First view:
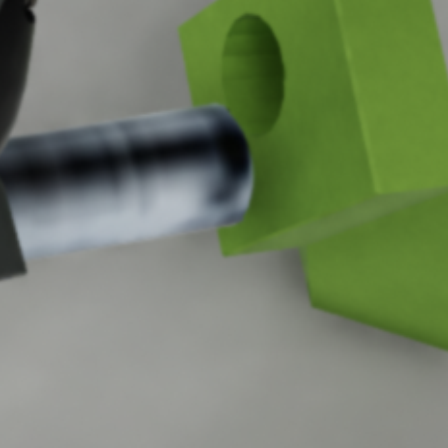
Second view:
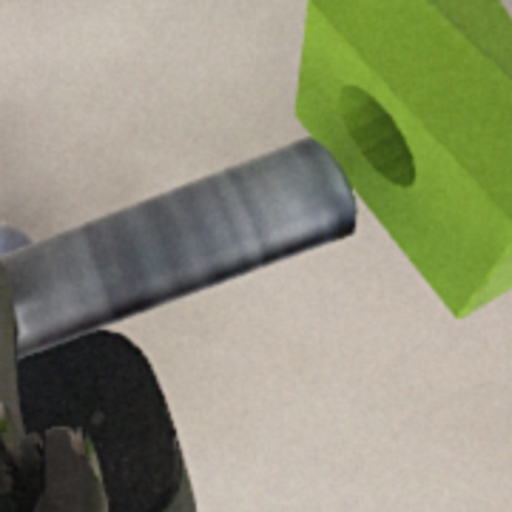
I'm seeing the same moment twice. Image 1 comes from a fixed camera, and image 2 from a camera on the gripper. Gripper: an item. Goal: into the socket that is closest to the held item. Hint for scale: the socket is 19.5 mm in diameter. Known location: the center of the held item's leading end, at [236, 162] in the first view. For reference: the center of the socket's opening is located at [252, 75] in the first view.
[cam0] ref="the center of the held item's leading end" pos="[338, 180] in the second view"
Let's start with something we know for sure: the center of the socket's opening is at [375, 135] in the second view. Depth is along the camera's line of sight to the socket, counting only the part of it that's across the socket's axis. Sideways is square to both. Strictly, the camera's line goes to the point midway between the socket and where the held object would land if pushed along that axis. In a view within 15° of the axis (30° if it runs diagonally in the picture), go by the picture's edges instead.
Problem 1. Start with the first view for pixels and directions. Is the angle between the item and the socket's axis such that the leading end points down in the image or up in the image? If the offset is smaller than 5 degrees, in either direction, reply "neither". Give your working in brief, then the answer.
Leading end at [236, 162]
30 mm back along its center line: [52, 193]
If it were straight, that would be at [60, 180]
The difference has a component of 12.5 px down in the image
At about 6.77 px/mm, that's 12.5 / 6.77 = 1.8 mm
Its back end leans asin(1.8 / 30) = 3° that way, so its leading end points up in the image
Answer: neither

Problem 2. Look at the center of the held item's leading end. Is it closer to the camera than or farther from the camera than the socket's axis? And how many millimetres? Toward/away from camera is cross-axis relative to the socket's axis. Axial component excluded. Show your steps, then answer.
The first view: leading end at [236, 162], socket at [252, 75]
The second view: leading end at [338, 180], socket at [375, 135]
Let g be the gap along the axis, d the offset away from the first view's camera, and s the offset downward in the first view
s ≈ 13.4 mm
In the first view it looks 3.4 mm out along the axis: 0.86 g + 0.51 d - 0.02 s = 3.4
In the second view it looks 3.9 mm across the axis (down is positive): -0.99 d + 0.12 s = 3.9
Solving: g = 5.6 mm, d = -2.3 mm
Answer: 2.3 mm closer

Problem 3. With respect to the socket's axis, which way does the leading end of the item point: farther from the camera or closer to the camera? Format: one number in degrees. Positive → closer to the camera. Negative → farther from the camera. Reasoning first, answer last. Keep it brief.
If it were straight, the item would be seen about 60° from end-on
It's seen about 68° from end-on
Its back end leans 68 - 60 = 8° farther from the camera, so its leading end points closer to the camera
Answer: 8

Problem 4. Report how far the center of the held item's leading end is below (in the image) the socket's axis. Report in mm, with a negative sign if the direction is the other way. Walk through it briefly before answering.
Leading end at [236, 162], socket at [252, 75]
Gap along the axis ≈ 5.6 mm
Pushed straight in, it lands at [267, 158]
Its miss has a component of 84.4 px down in the image
Scale that way ≈ 6.32 px/mm
Offset = 84.4 / 6.32 = 13.4 mm
Answer: 13.4

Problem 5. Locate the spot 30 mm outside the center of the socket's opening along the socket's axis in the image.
[80, 88]

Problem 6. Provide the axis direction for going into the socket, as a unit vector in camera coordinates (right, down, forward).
[0.86, -0.08, 0.50]

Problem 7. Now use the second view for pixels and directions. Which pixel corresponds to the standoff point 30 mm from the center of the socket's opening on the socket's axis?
[227, 216]

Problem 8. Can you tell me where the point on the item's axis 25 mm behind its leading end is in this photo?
[214, 228]

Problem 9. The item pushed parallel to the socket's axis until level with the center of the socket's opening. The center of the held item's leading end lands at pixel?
[363, 167]
